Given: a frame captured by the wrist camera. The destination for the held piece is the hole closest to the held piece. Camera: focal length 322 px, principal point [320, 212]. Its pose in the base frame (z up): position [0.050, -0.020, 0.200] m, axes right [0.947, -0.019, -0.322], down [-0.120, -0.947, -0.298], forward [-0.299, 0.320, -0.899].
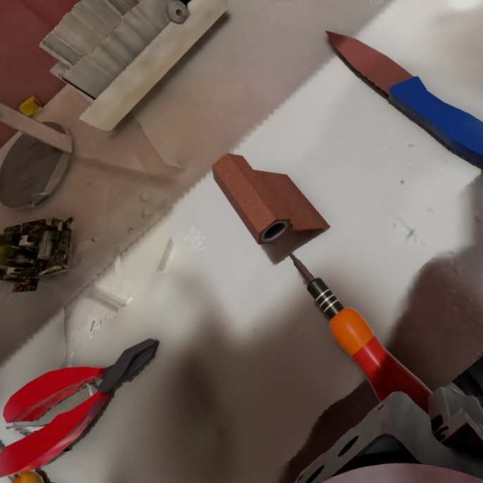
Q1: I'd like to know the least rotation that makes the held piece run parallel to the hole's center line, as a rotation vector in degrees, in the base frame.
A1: [-4, -3, -1]
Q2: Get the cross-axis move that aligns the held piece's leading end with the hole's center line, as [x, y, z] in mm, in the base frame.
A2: [0.3, 0.2, 0.3]
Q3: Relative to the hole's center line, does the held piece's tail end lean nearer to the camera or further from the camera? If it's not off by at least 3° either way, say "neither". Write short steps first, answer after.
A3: If it were straight, the held piece would be seen about 66° from end-on
It's seen about 71° from end-on
Its tail end leans 71 - 66 = 5° further from the camera, so its leading end points nearer to the camera
Answer: further
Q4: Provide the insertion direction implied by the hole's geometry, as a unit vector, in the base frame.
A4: [-0.60, 0.80, 0.00]
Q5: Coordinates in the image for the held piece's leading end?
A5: [287, 249]
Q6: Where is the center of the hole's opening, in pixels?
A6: [274, 231]
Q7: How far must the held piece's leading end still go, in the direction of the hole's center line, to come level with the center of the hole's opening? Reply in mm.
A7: 12.9 mm
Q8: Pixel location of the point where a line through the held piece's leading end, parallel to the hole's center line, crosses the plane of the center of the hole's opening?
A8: [274, 232]
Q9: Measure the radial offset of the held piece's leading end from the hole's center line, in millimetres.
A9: 0.5 mm
